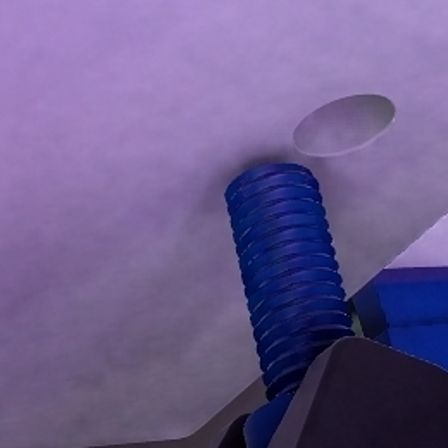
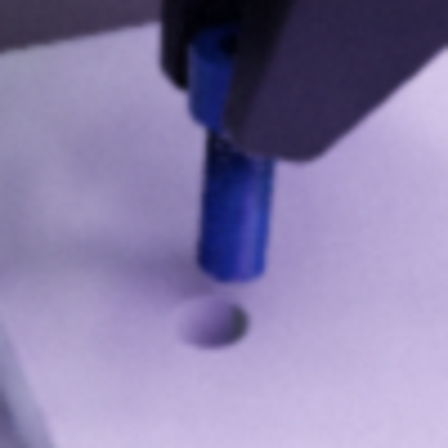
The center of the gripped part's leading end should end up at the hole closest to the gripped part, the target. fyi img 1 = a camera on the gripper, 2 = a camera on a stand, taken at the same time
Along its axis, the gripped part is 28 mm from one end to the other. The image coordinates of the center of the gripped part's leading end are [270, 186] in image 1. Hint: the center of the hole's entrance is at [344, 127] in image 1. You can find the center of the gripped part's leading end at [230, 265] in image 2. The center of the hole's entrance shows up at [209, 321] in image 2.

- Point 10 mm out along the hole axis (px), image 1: [380, 227]
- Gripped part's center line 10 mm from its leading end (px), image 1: [296, 290]
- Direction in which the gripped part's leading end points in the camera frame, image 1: [-0.21, -0.88, 0.43]
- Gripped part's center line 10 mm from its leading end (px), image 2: [236, 193]
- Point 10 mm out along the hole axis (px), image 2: [211, 251]
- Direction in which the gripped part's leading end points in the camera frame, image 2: [0.07, 0.83, 0.56]
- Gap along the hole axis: 2.6 mm
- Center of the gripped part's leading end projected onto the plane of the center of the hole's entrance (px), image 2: [230, 283]
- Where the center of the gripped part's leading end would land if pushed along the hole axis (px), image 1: [262, 161]
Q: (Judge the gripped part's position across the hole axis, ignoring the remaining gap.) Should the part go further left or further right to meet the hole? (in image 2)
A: left
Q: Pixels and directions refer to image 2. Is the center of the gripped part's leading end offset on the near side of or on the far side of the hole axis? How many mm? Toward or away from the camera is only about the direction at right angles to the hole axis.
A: 7.3 mm to the far side
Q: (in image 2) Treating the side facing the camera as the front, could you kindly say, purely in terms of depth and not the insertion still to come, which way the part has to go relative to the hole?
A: Toward the front
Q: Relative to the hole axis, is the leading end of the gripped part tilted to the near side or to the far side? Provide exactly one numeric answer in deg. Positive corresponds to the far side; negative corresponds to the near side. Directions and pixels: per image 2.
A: -3
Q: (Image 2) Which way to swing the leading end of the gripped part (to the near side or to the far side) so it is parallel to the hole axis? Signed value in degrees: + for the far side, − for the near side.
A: 3
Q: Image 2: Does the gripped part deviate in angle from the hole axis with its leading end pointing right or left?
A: Left
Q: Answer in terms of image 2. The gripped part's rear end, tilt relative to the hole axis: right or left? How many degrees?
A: 2° right
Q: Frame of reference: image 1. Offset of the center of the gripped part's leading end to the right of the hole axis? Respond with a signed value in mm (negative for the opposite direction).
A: -7.6
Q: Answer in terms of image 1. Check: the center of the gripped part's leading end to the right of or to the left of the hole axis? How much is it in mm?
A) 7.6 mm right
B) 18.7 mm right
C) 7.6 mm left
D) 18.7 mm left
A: C
